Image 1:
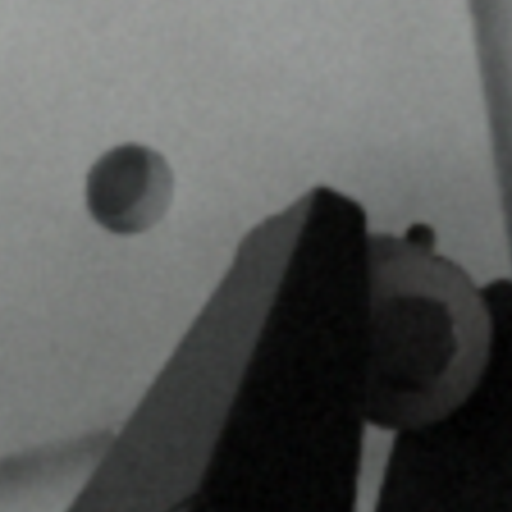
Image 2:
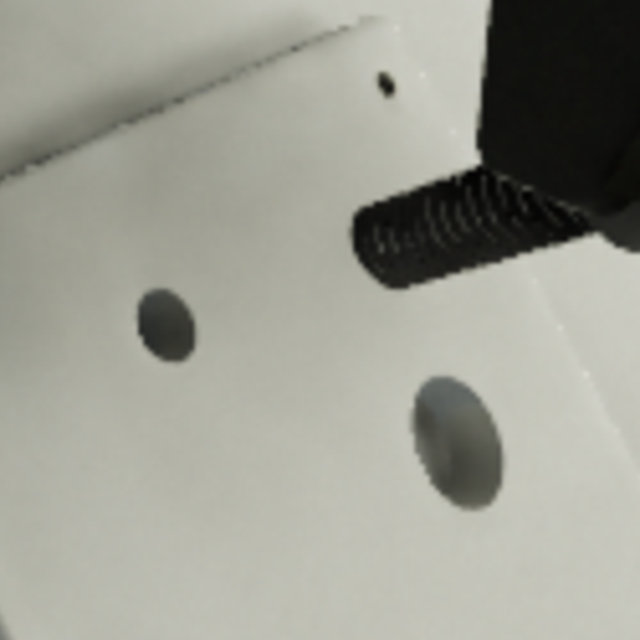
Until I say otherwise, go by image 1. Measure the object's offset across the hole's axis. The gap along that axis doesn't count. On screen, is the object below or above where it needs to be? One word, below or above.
below
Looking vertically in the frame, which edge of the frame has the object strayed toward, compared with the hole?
The bottom edge
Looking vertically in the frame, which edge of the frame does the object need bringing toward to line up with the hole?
The top edge
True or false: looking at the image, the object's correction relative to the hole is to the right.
False
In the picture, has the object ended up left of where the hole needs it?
No
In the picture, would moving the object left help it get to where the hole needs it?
Yes
